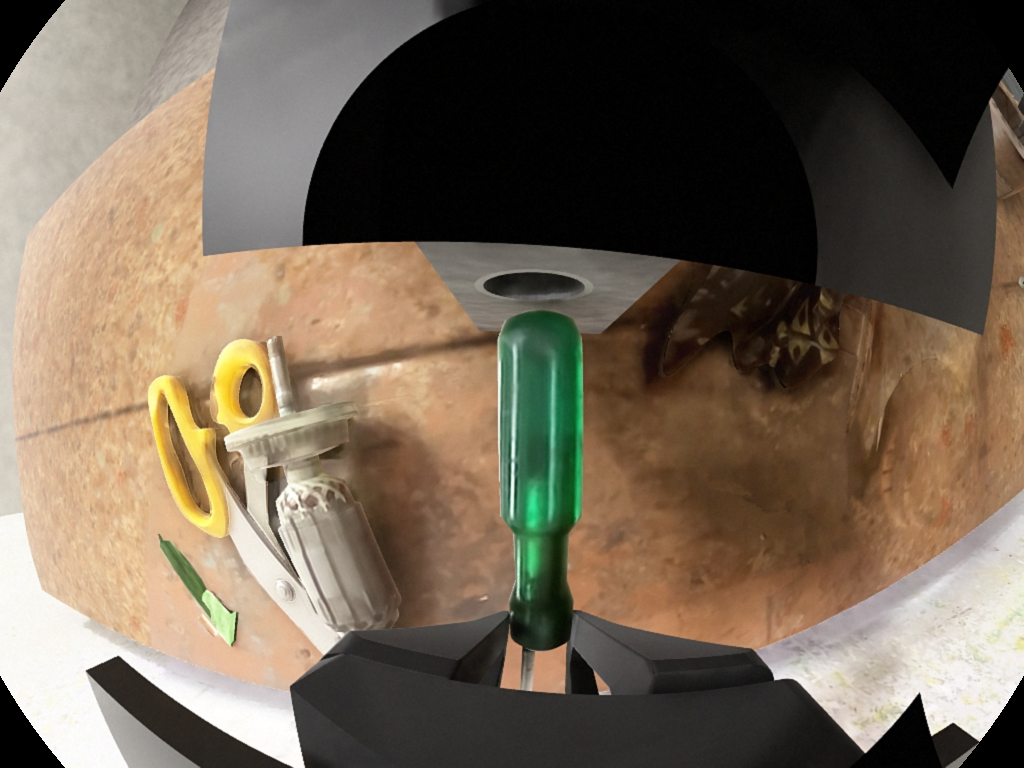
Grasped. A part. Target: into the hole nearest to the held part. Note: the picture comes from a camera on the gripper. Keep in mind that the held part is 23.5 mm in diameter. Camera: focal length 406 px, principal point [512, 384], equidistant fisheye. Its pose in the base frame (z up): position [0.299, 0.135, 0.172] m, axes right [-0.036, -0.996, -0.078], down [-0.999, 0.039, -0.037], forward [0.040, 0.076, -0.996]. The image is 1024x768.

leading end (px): [539, 311]
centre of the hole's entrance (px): [534, 287]
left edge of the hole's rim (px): [483, 287]
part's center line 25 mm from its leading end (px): [540, 400]
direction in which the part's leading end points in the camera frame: [0.00, -1.00, 0.06]
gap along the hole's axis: 4.0 mm
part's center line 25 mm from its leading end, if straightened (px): [537, 400]
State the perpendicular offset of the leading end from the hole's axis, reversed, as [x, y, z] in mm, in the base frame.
[0.1, 1.3, 11.2]
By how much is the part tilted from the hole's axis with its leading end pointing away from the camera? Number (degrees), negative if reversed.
+1
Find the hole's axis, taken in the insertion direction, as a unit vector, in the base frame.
[1.00, -0.06, 0.00]
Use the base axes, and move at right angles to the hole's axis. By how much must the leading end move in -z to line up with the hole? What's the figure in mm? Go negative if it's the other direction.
-11.2
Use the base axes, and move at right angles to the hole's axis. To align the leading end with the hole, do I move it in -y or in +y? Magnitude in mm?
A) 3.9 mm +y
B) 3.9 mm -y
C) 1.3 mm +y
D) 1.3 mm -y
C
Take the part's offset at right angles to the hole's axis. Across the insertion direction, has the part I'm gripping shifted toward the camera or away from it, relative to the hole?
It has shifted away from the camera.
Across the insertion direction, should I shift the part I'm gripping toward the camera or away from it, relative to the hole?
I should shift it toward the camera.
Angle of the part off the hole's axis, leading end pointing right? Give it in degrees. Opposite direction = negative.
-2
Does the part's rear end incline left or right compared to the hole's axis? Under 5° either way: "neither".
neither
